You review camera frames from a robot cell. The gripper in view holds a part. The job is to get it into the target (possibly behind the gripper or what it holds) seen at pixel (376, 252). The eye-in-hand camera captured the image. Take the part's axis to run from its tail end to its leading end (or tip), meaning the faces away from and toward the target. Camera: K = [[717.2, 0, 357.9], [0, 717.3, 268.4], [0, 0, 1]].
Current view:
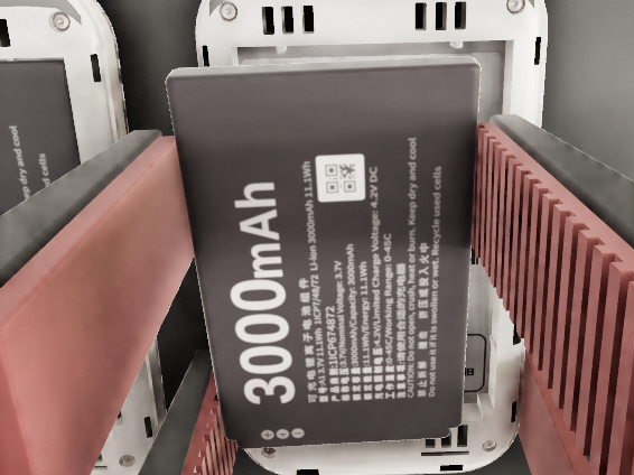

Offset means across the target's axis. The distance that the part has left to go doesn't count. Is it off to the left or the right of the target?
left
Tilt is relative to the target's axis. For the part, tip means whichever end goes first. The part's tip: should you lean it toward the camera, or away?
away
